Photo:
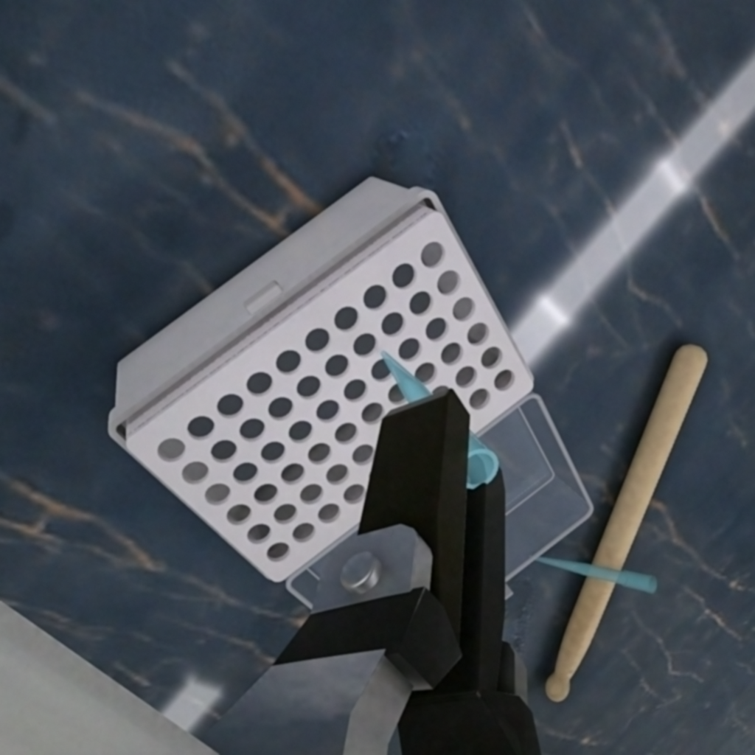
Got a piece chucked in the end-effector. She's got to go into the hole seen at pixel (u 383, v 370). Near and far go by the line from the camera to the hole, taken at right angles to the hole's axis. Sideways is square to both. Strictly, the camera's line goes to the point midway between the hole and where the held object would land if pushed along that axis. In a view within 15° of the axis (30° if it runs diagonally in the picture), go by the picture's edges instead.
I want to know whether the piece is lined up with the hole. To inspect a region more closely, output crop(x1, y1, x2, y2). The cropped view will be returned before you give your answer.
crop(340, 310, 440, 410)
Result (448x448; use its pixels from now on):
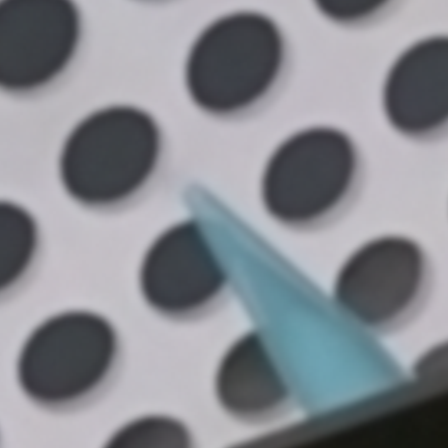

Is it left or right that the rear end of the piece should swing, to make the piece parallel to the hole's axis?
right

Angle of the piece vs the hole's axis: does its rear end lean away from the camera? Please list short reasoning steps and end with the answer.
Leading end at (193, 193)
30 mm back along its center line: (338, 369)
If it were straight, that would be at (369, 376)
The difference has a component of 25.3 px towards the camera
At about 14.12 px/mm, that's 25.3 / 14.12 = 1.8 mm
Its rear end leans asin(1.8 / 30) = 3° that way, so its leading end points away from the camera
Answer: no

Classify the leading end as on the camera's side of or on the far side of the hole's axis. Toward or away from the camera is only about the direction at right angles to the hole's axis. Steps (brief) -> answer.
Leading end at (193, 193), hole at (193, 271)
Gap along the axis ≈ 1.5 mm
Pushed straight in, it lands at (185, 185)
Its miss has a component of 68.5 px towards the camera
Scale that way ≈ 12.59 px/mm
Offset = 68.5 / 12.59 = 5.4 mm
Answer: camera's side
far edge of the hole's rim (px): (226, 306)
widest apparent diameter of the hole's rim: 112 px
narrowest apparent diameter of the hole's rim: 95 px
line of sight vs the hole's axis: 31 degrees
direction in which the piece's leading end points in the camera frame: [-0.28, -0.38, 0.88]
